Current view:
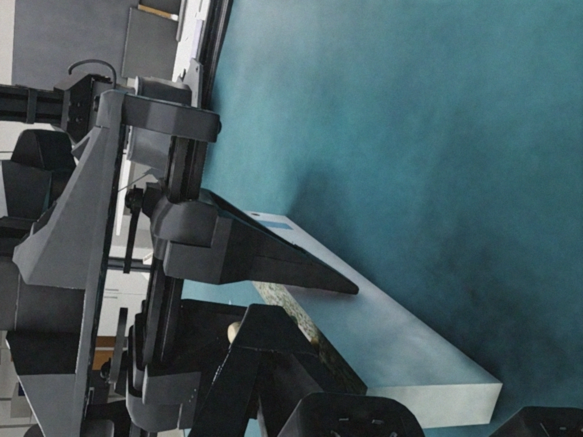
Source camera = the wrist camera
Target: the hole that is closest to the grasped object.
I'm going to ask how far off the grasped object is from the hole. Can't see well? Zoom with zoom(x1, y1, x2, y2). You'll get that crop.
zoom(200, 260, 370, 430)
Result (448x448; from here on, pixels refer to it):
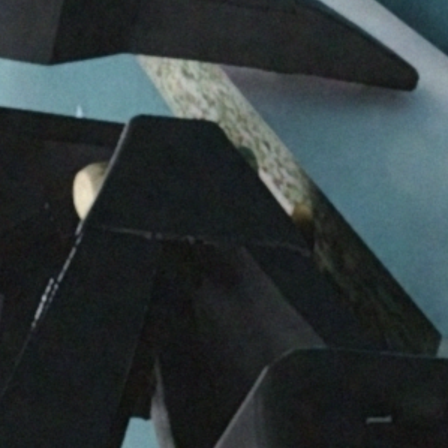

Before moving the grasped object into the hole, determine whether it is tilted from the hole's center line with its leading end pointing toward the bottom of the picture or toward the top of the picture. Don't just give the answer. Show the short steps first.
Leading end at (249, 169)
20 mm back along its center line: (116, 190)
If it were straight, that would be at (110, 164)
The difference has a component of 26.2 px toward the bottom of the picture
At about 7.95 px/mm, that's 26.2 / 7.95 = 3.3 mm
Its back end leans asin(3.3 / 20) = 9° that way, so its leading end points toward the top of the picture
Answer: Up

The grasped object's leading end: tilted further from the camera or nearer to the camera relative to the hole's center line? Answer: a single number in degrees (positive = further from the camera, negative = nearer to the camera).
6
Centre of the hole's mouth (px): (301, 232)
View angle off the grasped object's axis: 60°
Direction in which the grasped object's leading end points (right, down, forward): [0.86, -0.02, 0.51]
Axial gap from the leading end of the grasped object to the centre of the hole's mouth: 8.2 mm
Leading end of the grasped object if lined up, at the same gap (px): (247, 231)
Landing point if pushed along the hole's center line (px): (302, 171)
